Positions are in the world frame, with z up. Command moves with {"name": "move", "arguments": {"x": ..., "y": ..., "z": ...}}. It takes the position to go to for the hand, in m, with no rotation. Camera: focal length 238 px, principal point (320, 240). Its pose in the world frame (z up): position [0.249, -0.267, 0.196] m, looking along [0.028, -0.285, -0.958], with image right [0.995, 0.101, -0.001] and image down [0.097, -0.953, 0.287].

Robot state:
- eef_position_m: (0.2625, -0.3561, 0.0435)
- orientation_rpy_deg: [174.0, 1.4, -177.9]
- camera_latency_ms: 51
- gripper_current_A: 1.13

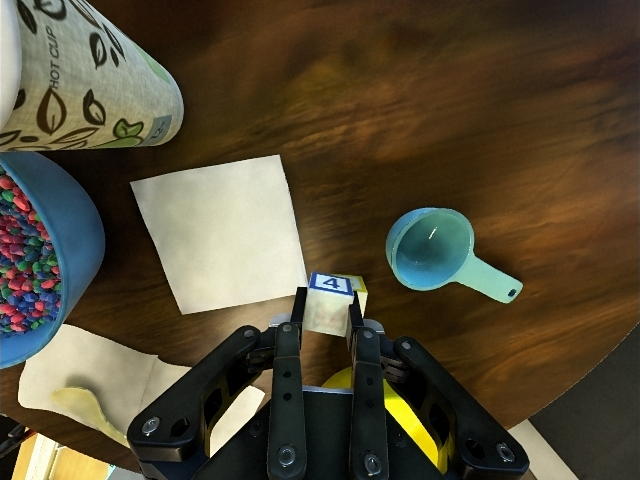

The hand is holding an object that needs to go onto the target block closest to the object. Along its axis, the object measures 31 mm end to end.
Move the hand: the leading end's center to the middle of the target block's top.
{"name": "move", "arguments": {"x": 0.2794, "y": -0.3688, "z": 0.0412}}
